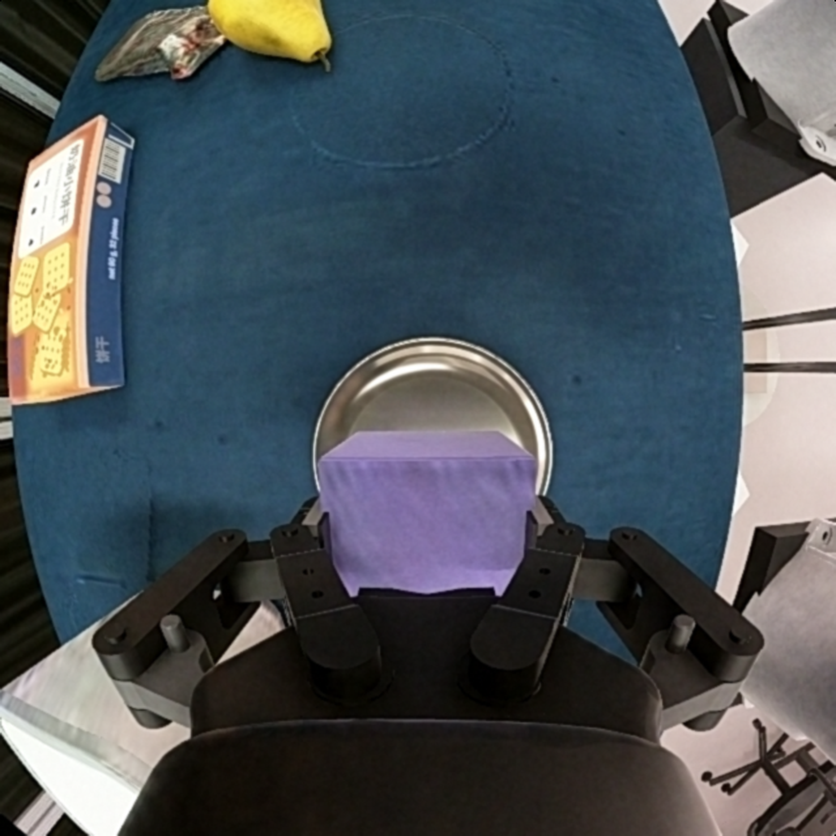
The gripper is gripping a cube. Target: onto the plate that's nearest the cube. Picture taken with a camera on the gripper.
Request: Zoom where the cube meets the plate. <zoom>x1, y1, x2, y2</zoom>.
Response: <zoom>180, 330, 620, 770</zoom>
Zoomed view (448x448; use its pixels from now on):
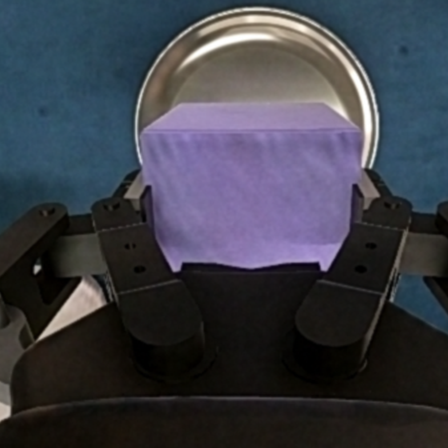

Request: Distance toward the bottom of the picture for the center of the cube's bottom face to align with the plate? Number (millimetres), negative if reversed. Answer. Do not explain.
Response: -14.4

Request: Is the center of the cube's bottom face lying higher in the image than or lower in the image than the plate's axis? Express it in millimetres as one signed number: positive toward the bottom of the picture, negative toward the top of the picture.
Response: 14.4

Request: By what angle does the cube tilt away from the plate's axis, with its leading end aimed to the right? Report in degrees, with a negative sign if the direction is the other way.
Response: 0

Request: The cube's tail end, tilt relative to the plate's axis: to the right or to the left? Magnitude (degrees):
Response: 0°

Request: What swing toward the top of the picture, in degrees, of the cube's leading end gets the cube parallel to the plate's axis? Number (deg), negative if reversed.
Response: 0

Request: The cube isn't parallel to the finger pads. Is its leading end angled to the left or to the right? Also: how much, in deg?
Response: 0°

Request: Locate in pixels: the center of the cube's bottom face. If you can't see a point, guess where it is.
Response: [253, 176]

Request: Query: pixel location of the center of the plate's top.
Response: [256, 139]

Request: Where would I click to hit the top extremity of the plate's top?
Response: [257, 33]

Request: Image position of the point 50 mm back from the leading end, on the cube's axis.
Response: [253, 216]

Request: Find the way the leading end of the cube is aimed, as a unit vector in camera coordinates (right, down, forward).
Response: [0.02, -0.09, 1.00]

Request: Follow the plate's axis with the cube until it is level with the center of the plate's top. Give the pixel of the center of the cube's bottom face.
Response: [253, 165]
